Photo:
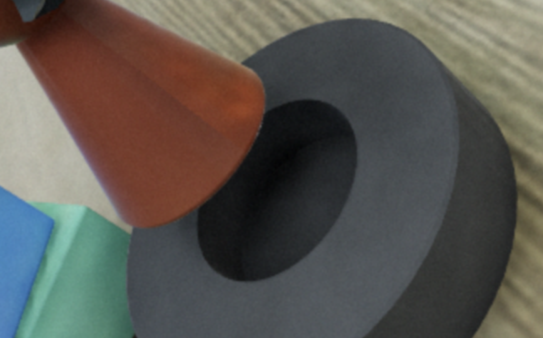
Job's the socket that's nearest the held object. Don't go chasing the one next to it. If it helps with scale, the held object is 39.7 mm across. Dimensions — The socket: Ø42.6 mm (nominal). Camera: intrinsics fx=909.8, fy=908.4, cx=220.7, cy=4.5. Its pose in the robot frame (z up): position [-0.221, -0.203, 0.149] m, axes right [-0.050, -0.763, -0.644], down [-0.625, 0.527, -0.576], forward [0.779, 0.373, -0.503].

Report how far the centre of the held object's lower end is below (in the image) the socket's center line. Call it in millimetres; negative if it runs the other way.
3.9

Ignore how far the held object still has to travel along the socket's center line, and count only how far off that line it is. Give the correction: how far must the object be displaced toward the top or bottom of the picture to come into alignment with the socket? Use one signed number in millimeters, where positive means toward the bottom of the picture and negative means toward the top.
-3.9 mm
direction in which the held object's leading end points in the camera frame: [0.63, 0.66, 0.42]

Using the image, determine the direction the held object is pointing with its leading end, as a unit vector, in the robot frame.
[-0.12, 0.02, -0.99]
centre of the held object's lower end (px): (190, 146)
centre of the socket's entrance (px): (273, 185)
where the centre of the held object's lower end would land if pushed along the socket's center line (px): (254, 194)
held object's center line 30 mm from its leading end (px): (88, 53)
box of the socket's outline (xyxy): [197, 99, 357, 281]
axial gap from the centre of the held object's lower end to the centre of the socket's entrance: 20.5 mm

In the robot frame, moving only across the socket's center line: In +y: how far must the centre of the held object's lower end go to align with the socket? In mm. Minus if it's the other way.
-5.1

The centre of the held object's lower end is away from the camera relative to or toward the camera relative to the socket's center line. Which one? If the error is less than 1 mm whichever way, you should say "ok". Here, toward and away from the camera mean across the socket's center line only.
away

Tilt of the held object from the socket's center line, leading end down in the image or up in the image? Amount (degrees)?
down, 5 degrees

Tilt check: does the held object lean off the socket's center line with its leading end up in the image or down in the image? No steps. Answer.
down

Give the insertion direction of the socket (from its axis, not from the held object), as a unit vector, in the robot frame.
[0.00, 0.00, -1.00]

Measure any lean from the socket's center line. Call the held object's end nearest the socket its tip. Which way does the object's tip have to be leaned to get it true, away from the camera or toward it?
Away

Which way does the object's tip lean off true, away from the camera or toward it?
Toward
